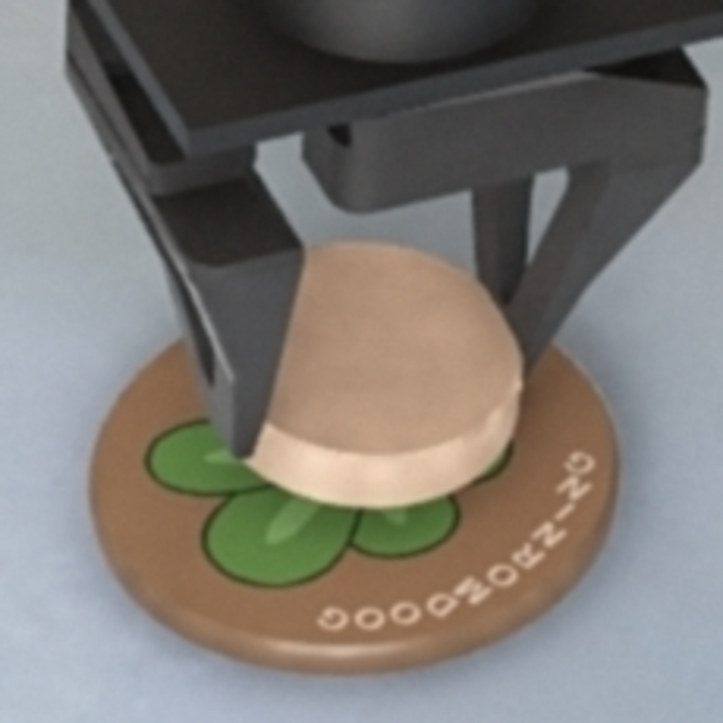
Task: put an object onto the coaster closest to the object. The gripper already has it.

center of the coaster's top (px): (354, 460)
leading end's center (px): (363, 400)
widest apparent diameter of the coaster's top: 526 px
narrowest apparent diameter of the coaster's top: 362 px
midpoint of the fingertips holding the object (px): (368, 400)
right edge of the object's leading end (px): (517, 403)
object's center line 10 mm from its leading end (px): (366, 362)
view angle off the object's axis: 45°
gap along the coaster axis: 5.8 mm
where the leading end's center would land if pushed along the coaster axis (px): (364, 423)

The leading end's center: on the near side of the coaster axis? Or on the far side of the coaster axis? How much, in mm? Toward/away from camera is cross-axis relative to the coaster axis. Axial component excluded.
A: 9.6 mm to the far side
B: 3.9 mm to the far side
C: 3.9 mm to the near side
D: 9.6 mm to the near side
A

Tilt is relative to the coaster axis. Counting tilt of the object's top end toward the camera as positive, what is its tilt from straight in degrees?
3°

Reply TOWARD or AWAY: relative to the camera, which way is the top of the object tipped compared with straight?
TOWARD

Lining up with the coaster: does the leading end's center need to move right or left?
left

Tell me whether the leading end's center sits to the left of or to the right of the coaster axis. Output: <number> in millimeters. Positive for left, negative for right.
-2.3

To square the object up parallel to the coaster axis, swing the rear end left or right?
left

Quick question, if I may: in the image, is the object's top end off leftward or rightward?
It is off 6° rightward.
